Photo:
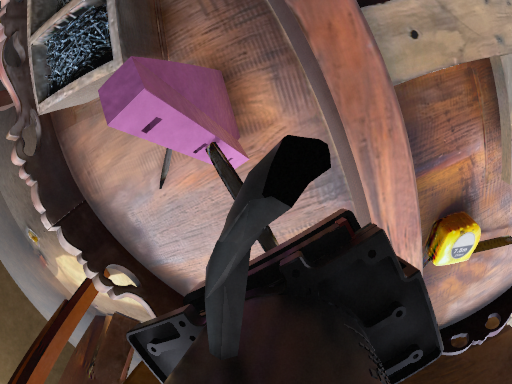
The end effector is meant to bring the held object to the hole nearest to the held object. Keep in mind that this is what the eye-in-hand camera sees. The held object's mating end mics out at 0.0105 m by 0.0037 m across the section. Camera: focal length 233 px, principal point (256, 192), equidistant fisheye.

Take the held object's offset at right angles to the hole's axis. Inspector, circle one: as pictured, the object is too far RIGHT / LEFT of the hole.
Right
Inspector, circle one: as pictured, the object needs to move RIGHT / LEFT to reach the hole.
Left
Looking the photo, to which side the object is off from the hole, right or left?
Right
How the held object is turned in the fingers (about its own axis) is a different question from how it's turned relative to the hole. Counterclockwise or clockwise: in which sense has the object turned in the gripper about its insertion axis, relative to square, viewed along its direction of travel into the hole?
Counterclockwise
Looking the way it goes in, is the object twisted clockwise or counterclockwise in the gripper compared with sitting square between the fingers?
It's twisted counterclockwise in the gripper.
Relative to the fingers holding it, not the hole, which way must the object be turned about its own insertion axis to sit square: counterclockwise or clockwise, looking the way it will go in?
Clockwise
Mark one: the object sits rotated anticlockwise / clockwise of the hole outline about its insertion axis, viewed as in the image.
anticlockwise
